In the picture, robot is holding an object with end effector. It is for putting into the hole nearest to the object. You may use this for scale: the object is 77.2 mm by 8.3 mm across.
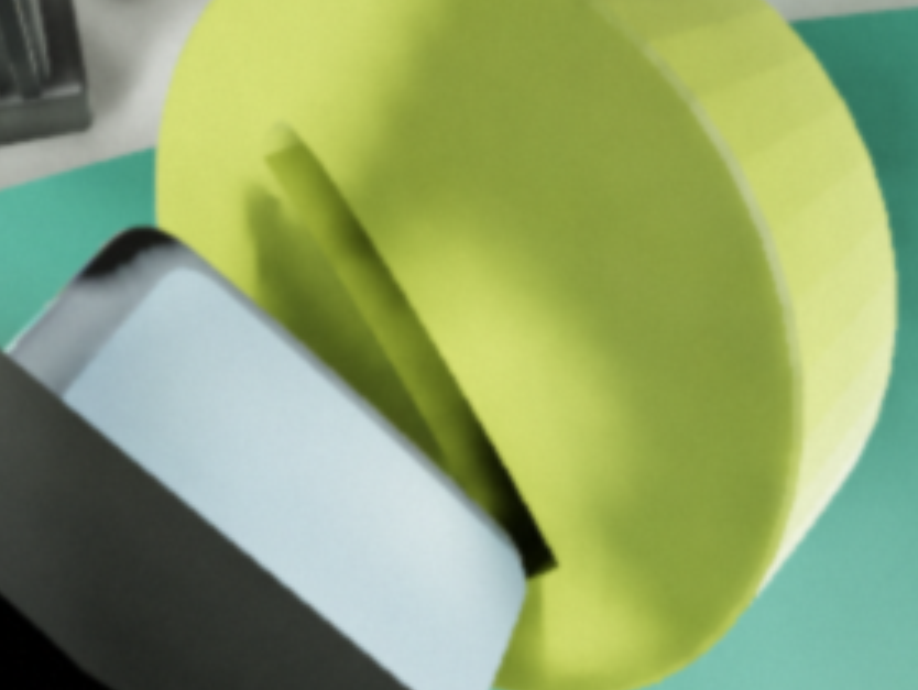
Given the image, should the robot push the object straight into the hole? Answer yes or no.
No. Tilt the object's rear end 22° up in the image and 10° farther from the camera, pivoting on its leading end. Shift the object 1.3 mm up in the image and 1.2 mm closer to the camera. Then push it straight in.
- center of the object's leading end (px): [341, 394]
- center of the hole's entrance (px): [408, 346]
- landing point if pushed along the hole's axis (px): [408, 356]
